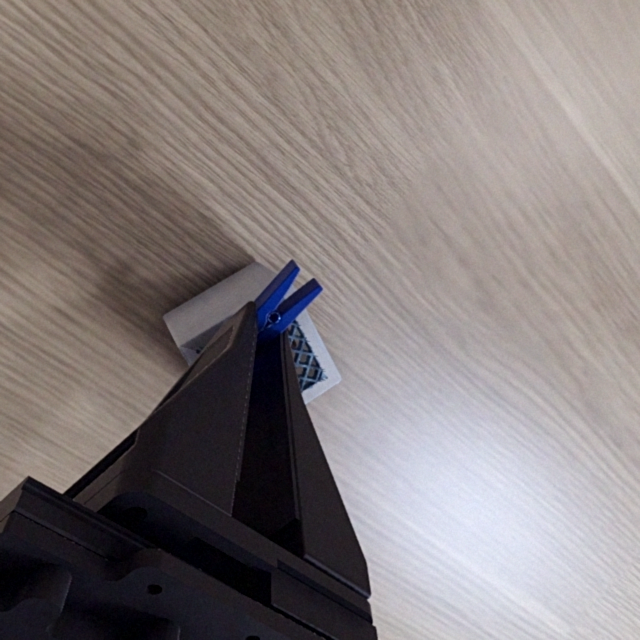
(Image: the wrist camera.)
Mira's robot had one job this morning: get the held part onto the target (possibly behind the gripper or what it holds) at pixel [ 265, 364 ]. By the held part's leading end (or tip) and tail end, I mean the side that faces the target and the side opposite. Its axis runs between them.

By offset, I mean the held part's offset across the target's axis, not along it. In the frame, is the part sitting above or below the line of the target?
Above
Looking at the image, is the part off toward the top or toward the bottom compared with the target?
It's off toward the top of the image.
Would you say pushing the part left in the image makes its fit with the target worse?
Yes
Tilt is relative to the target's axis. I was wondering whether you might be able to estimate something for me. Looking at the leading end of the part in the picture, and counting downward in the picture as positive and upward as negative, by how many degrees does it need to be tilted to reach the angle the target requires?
+7°
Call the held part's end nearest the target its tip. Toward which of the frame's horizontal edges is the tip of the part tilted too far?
Toward the top edge
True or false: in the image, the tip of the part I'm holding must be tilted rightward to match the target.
False
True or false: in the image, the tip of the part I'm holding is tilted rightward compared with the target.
True
